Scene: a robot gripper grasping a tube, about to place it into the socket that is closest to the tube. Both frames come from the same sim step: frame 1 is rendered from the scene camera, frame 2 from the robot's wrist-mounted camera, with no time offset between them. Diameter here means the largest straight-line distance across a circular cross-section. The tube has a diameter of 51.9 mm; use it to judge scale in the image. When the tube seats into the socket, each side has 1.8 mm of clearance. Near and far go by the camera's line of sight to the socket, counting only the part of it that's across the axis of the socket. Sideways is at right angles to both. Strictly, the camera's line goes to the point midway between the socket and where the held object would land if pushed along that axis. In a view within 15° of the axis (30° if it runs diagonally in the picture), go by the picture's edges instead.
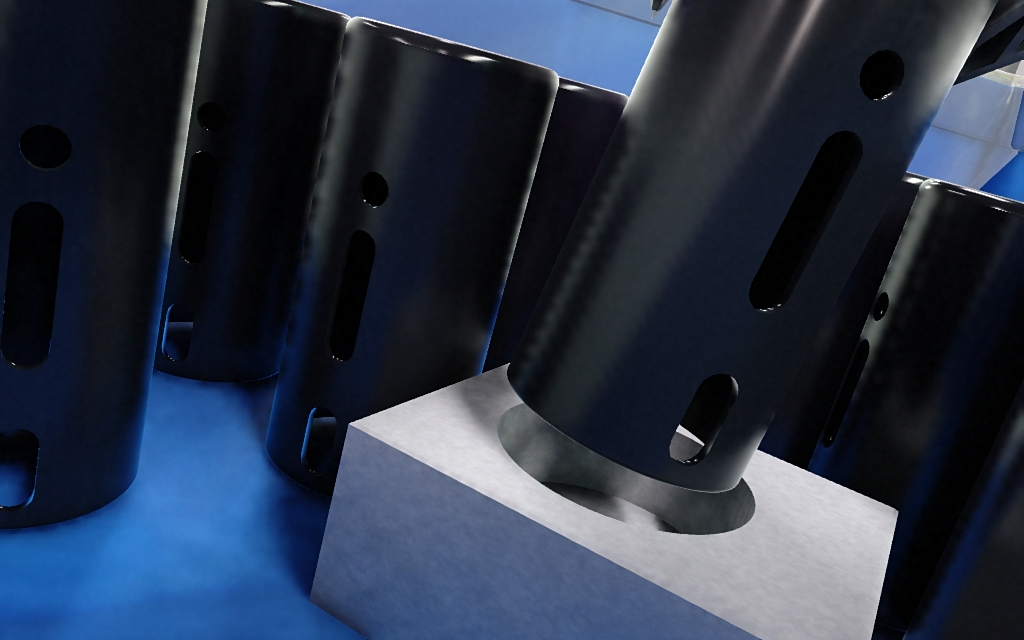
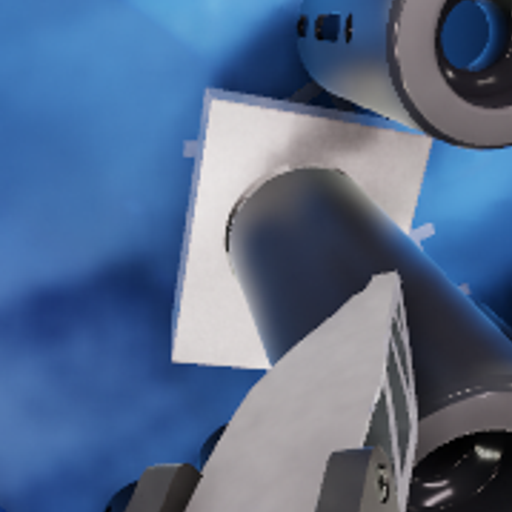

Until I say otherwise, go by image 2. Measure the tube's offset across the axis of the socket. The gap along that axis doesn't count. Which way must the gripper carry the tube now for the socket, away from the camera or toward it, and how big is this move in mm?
Away from the camera, 3 mm.
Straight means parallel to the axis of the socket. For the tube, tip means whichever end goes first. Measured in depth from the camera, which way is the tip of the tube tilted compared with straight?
Toward the camera
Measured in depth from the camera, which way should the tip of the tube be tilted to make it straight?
Away from the camera
